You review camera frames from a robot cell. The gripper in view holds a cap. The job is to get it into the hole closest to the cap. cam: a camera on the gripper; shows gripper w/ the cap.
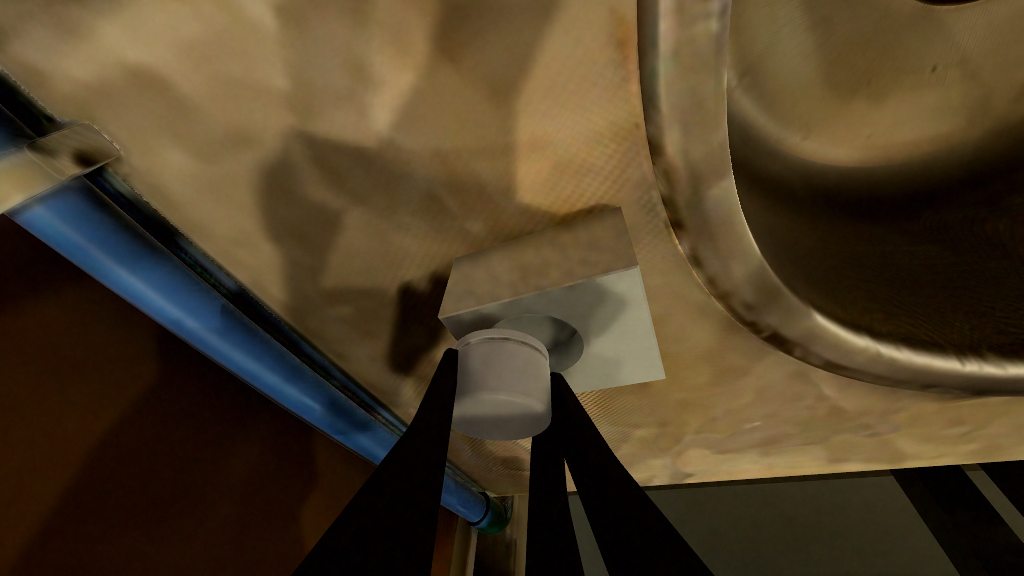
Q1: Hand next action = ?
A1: Tilt the cap's rear end 5 degrees toward the camera, pivoting on its leading end. Shift the cap 10.9 mm right and 8.0 mm away from the camera. Then push it straight in.
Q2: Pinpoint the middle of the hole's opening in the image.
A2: [533, 348]
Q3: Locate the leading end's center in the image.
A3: [500, 356]
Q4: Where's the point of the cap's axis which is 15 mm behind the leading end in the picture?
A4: [497, 400]
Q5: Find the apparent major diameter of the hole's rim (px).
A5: 99
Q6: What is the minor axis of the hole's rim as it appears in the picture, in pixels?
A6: 62
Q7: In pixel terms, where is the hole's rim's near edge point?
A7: [537, 314]
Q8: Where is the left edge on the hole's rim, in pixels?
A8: [484, 344]
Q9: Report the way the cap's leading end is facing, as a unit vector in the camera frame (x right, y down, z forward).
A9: [0.04, -0.73, 0.68]
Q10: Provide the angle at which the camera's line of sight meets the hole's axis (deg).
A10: 52
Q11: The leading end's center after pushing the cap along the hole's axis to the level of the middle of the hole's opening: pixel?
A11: [503, 331]
